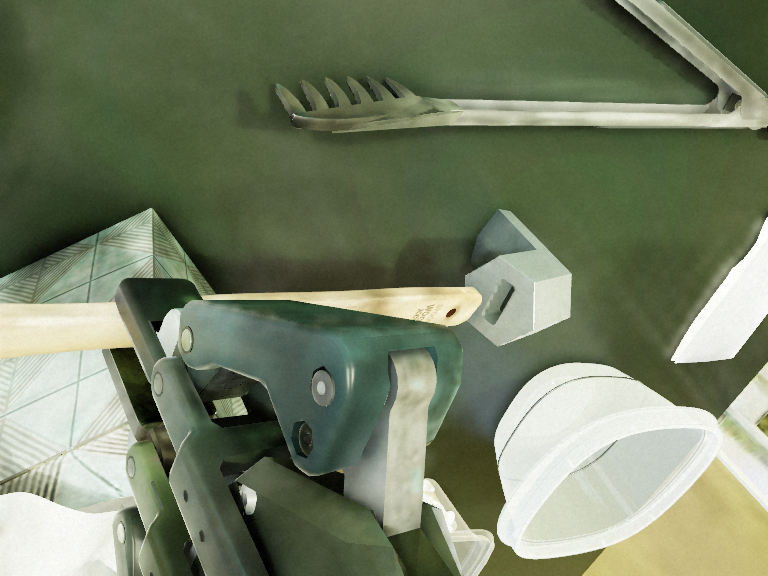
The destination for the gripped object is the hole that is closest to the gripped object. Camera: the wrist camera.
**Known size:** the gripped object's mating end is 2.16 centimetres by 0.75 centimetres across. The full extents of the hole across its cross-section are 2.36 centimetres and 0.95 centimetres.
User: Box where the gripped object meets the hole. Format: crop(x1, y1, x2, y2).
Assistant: crop(310, 200, 520, 410)
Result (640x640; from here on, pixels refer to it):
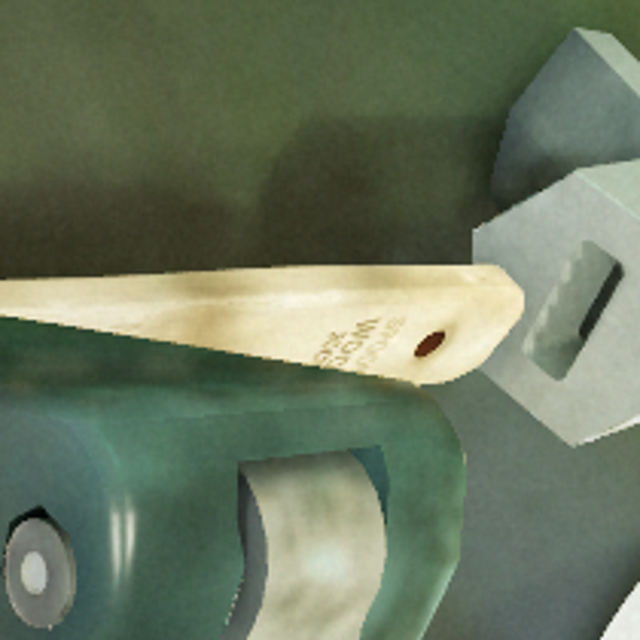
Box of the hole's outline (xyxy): [518, 233, 628, 385]
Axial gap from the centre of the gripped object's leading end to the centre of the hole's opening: 2.3 mm
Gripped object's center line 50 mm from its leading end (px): [294, 335]
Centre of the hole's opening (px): [571, 310]
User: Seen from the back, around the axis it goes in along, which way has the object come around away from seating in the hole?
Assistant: Clockwise
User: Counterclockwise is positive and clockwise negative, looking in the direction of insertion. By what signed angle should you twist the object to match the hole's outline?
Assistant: +8°
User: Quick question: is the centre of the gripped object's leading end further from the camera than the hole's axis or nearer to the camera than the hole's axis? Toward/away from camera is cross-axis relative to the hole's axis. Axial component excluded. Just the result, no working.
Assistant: Further
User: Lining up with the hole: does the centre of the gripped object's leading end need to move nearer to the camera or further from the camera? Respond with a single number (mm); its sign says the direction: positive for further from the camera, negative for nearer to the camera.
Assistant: -13.4
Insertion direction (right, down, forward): [0.68, -0.12, 0.72]
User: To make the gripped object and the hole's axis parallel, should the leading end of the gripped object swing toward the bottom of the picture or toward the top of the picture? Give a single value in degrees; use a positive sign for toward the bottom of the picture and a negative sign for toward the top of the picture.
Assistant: -6
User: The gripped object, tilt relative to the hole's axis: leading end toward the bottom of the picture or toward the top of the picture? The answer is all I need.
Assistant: Down
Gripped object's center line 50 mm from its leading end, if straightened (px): [298, 372]
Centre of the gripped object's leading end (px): [495, 321]
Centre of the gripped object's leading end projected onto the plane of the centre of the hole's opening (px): [502, 319]
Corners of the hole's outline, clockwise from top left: [582, 233], [628, 268], [561, 385], [518, 350]
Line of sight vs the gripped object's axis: 35 deg
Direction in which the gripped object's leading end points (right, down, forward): [0.69, -0.02, 0.72]
